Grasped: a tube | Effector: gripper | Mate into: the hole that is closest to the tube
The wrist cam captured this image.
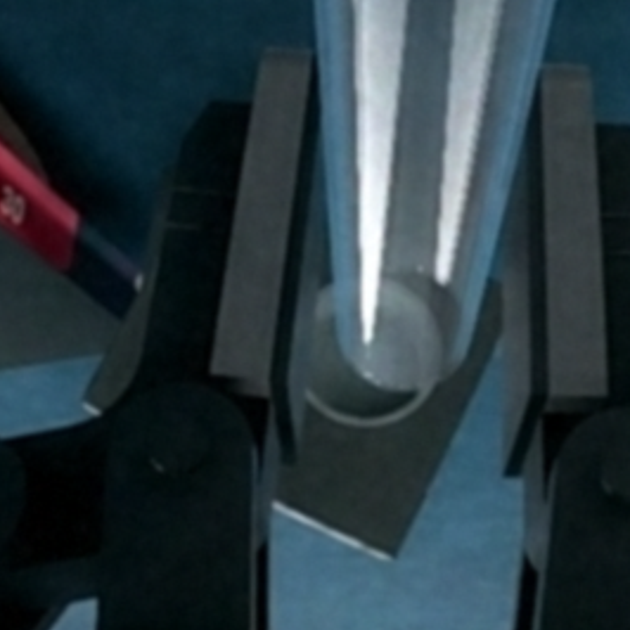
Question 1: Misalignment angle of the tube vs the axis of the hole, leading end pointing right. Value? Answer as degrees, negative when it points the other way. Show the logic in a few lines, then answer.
Leading end at (404, 328)
50 mm back along its center line: (416, 192)
If it were straight, that would be at (439, 248)
The difference has a component of 21.8 px left
At about 9.06 px/mm, that's 21.8 / 9.06 = 2.4 mm
Its rear end leans asin(2.4 / 50) = 3° that way, so its leading end points right
So: 3
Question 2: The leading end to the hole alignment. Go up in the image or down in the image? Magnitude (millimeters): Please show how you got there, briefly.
Leading end at (404, 328), hole at (365, 350)
Gap along the axis ≈ 8.0 mm
Pushed straight in, it lands at (400, 337)
Its miss has a component of 13.5 px up in the image
Scale that way ≈ 6.4 px/mm
Offset = 13.5 / 6.4 = 2.1 mm
So: 2.1 mm down
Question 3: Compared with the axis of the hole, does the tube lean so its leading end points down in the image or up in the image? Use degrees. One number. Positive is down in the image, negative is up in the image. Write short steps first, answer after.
Leading end at (404, 328)
50 mm back along its center line: (416, 192)
If it were straight, that would be at (439, 248)
The difference has a component of 57.7 px up in the image
At about 8.77 px/mm, that's 57.7 / 8.77 = 6.6 mm
Its rear end leans asin(6.6 / 50) = 8° that way, so its leading end points down in the image
So: 8
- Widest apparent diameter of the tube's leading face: 134 px
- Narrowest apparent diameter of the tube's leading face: 126 px
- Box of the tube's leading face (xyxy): [337, 266, 470, 392]
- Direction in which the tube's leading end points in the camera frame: [-0.01, 0.49, 0.87]
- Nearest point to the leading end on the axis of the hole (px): (368, 342)
